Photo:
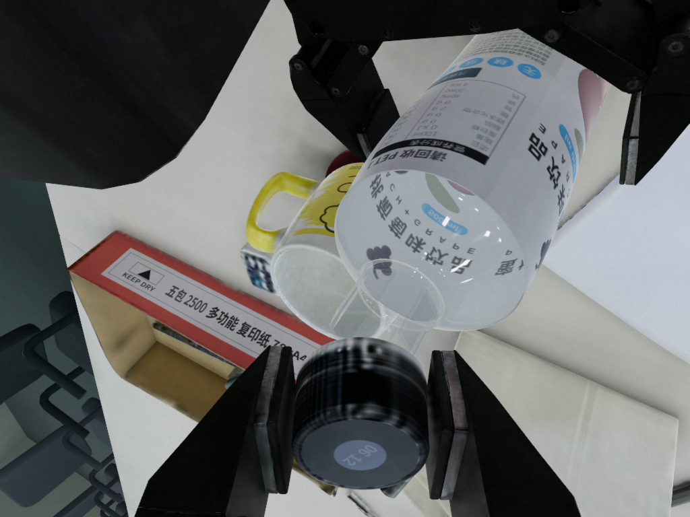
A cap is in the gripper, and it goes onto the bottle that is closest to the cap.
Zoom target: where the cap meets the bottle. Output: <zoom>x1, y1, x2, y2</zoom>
<zoom>270, 230, 540, 500</zoom>
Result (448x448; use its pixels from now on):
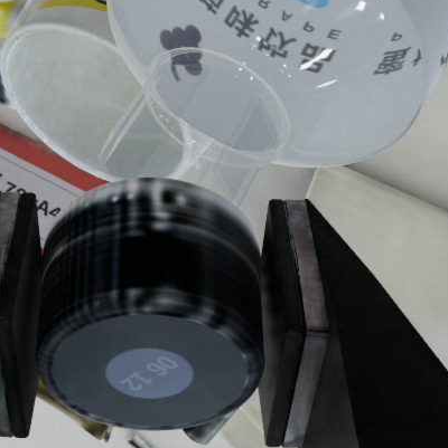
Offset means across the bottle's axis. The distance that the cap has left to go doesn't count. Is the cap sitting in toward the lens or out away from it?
in
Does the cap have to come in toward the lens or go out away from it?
out
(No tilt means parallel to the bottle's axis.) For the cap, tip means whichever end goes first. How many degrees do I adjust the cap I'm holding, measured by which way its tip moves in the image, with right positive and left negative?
22°
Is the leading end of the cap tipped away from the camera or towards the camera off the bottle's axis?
Away
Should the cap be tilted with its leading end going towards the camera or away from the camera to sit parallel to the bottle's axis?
Towards
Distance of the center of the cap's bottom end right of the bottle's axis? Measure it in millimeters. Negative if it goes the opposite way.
3.0
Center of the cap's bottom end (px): (151, 251)
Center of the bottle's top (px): (167, 186)
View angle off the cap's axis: 50°
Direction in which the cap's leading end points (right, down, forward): [0.04, -0.61, 0.80]
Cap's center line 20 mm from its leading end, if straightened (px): (83, 366)
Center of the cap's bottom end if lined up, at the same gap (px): (125, 255)
